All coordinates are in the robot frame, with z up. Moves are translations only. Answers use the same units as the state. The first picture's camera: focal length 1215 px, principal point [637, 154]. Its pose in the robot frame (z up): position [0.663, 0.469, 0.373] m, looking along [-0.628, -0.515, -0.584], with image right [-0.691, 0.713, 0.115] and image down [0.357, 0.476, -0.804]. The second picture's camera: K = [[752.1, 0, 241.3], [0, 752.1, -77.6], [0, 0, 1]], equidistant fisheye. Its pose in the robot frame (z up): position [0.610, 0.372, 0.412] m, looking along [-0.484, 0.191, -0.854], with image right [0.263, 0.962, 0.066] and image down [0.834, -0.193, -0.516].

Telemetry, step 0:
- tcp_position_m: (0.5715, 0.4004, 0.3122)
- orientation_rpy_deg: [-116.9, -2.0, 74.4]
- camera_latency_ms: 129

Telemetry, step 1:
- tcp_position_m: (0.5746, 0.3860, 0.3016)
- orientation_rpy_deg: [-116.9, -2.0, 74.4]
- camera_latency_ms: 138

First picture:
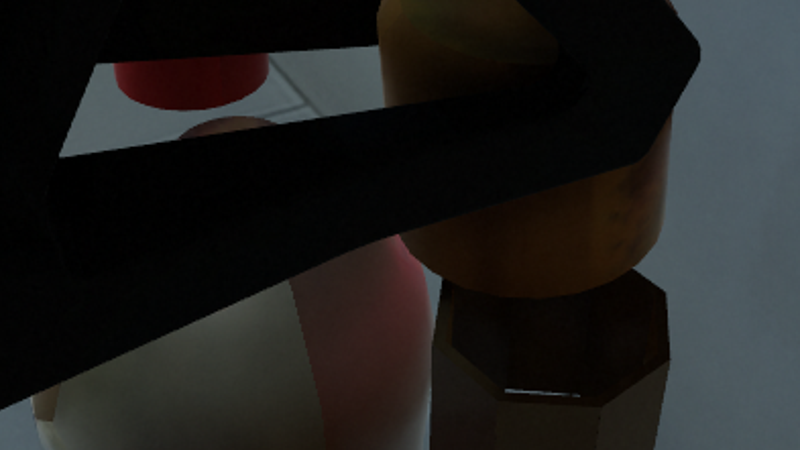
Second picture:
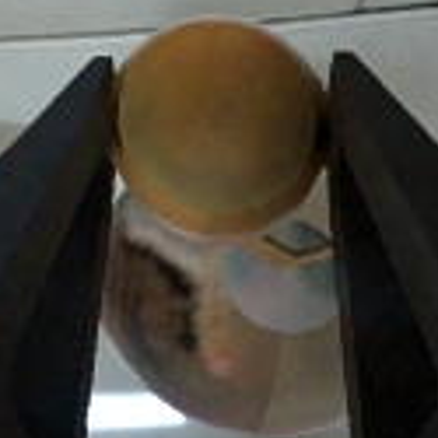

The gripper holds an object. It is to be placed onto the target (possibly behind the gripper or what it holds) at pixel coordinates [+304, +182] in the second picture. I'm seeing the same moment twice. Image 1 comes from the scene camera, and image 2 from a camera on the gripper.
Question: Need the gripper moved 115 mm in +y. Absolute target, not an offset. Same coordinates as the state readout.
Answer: (0.5746, 0.5010, 0.3016)
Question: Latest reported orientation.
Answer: [-116.9, -2.0, 74.4]
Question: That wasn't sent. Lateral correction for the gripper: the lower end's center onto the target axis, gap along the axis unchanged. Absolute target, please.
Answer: (0.5829, 0.3997, 0.3016)
